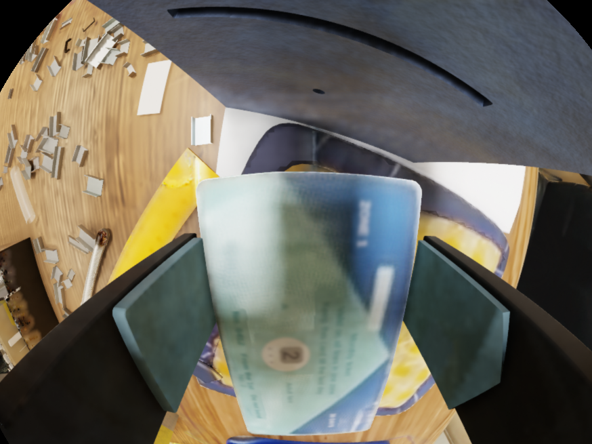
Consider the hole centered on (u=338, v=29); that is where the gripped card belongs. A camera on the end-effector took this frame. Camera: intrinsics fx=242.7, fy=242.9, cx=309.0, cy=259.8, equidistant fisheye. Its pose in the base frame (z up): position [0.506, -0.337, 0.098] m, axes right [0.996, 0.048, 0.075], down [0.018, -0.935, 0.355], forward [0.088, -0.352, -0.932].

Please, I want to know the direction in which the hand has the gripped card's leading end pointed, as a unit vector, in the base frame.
[-0.04, 1.00, 0.01]
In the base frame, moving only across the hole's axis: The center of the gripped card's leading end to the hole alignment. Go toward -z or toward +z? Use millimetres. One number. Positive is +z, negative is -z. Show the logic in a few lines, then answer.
Move to the right ≈ -3.4 mm, along [0.97, -0.23, 0.05]
Move further from the camera ≈ -23.7 mm, along [0.05, -0.01, -1.00]
z: -3.4 × 0.05 + -23.7 × -1.0 = 23.5 mm
Answer: 23.5
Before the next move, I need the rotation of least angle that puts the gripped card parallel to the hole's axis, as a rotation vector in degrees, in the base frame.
[-1, 0, -16]
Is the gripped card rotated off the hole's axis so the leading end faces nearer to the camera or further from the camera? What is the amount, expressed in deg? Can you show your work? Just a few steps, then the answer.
If it were straight, the gripped card would be seen about 89° from end-on
It's seen about 91° from end-on
Its tail end leans 91 - 89 = 2° further from the camera, so its leading end points nearer to the camera
Answer: nearer, 2°
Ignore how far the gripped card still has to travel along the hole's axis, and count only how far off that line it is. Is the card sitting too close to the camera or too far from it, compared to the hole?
Too far
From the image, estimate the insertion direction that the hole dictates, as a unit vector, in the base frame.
[0.23, 0.97, 0.00]
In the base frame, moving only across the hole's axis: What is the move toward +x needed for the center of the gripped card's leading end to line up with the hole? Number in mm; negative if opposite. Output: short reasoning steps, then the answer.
Move to the right ≈ -3.4 mm, along [0.97, -0.23, 0.05]
Move further from the camera ≈ -23.7 mm, along [0.05, -0.01, -1.00]
x: -3.4 × 0.97 + -23.7 × 0.05 = -4.5 mm
Answer: -4.5
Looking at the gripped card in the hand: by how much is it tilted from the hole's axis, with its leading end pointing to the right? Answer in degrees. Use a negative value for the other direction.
-15
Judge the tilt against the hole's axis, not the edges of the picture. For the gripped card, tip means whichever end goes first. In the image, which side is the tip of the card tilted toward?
Left
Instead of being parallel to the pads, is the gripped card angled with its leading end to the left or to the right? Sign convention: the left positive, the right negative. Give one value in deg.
1
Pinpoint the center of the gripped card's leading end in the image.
x=310, y=171
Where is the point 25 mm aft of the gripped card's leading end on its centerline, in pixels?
x=310, y=262
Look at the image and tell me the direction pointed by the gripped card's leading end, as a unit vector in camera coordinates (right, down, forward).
[0.01, -0.93, -0.37]
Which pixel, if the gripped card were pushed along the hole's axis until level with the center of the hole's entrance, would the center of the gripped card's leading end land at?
x=338, y=80
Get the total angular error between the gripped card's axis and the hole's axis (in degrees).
16°
